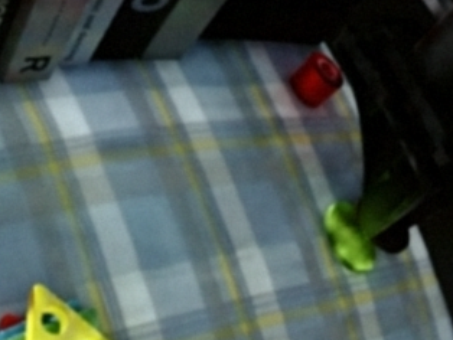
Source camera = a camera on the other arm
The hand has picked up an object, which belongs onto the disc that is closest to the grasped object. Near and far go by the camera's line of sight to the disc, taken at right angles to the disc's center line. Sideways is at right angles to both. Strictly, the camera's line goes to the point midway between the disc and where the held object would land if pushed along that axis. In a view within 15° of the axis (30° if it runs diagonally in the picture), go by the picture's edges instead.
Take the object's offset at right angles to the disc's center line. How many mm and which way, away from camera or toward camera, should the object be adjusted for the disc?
25.1 mm toward the camera.
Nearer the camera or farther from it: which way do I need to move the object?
Nearer the camera.
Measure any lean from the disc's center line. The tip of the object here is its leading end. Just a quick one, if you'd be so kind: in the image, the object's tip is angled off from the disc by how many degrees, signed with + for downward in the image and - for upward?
+13°
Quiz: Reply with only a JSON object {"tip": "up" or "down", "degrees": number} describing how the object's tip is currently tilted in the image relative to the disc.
{"tip": "down", "degrees": 13}
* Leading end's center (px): x=380, y=225
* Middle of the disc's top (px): x=353, y=235
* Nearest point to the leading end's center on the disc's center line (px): x=360, y=231
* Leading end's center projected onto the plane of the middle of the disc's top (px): x=374, y=229
